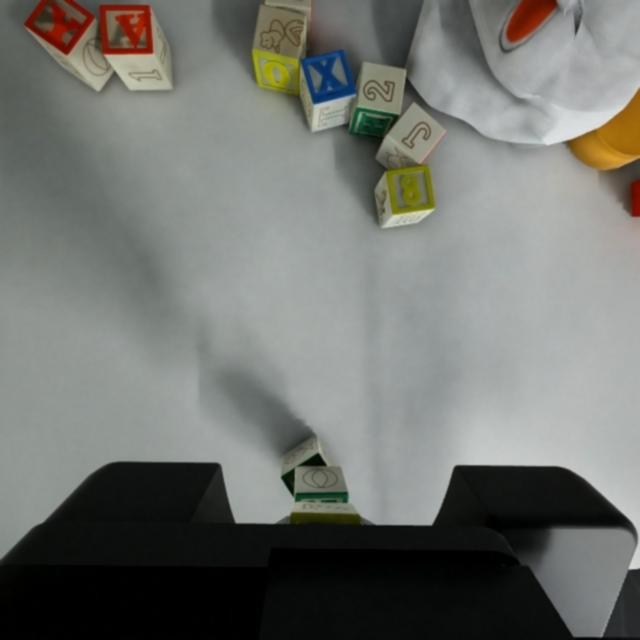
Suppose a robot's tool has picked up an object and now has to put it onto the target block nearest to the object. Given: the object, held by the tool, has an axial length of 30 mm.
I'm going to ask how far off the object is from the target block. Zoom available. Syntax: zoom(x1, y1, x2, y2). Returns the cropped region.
zoom(250, 420, 400, 570)
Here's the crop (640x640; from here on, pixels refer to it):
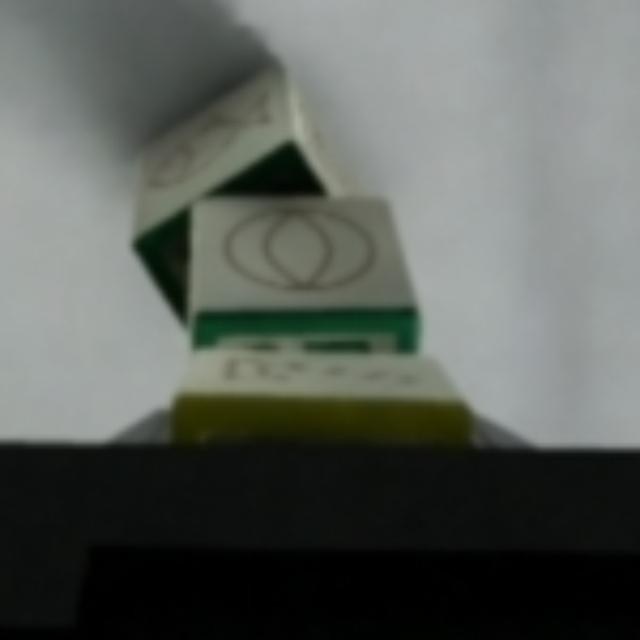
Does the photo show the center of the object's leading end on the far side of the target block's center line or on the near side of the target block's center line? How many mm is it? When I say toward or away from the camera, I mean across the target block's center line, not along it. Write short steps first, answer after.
Leading end at (312,501), target block at (304,424)
Gap along the axis ≈ 18.7 mm
Pushed straight on, it lands at (300,393)
Its miss has a component of 31.6 px to the near side
Scale that way ≈ 7.59 px/mm
Offset = 31.6 / 7.59 = 4.2 mm
Answer: Near side, 4.2 mm
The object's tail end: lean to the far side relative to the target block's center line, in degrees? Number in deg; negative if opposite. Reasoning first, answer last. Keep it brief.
Leading end at (312,501)
10 mm back along its center line: (314,525)
If it were straight, that would be at (320,570)
The difference has a component of 38.8 px to the near side
At about 9.13 px/mm, that's 38.8 / 9.13 = 4.2 mm
Its tail end leans asin(4.2 / 10) = 25° that way, so its leading end points to the far side
Answer: -25
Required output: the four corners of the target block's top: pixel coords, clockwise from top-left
(190,311), (424,308), (416,536), (183,542)
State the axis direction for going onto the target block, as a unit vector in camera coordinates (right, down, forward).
[-0.07, -0.02, 1.00]
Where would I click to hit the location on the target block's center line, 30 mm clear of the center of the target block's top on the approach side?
(327,618)
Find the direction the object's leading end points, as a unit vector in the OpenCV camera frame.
[-0.01, 0.40, 0.91]
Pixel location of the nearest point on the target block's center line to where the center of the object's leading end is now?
(317,536)
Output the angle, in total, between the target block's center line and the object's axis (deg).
25°
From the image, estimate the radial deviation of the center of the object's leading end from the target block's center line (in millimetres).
4.2 mm
